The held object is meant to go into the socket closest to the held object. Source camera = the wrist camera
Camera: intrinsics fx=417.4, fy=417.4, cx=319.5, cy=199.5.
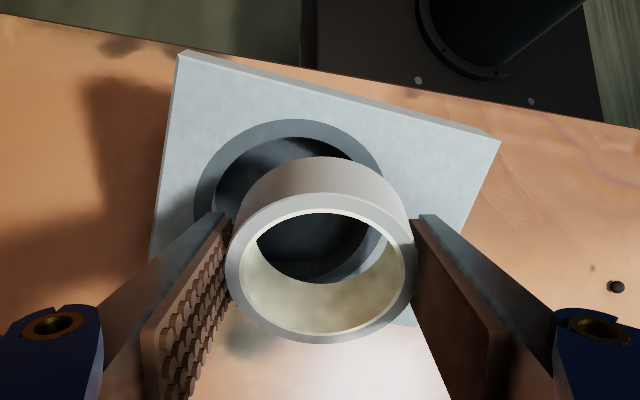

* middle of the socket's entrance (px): [293, 214]
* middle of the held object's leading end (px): [321, 232]
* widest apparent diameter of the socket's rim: 161 px
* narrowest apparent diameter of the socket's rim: 144 px
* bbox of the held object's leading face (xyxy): [237, 155, 406, 295]
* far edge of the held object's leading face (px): [335, 294]
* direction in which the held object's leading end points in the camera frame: [0.00, -0.51, 0.86]
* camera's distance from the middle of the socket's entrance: 12.2 cm
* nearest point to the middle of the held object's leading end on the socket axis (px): [296, 232]
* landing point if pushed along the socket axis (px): [316, 215]
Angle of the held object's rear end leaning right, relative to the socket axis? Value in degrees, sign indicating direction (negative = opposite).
-8
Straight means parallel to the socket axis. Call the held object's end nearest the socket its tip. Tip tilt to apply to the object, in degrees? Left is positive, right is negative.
+8°
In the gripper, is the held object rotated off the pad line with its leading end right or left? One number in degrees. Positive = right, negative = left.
0
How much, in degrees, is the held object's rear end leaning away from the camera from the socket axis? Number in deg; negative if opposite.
5
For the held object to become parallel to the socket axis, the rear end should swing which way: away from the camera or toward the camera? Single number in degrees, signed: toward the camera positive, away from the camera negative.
5
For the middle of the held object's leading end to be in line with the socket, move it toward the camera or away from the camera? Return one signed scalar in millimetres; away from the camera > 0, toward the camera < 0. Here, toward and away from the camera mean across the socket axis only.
-1.8
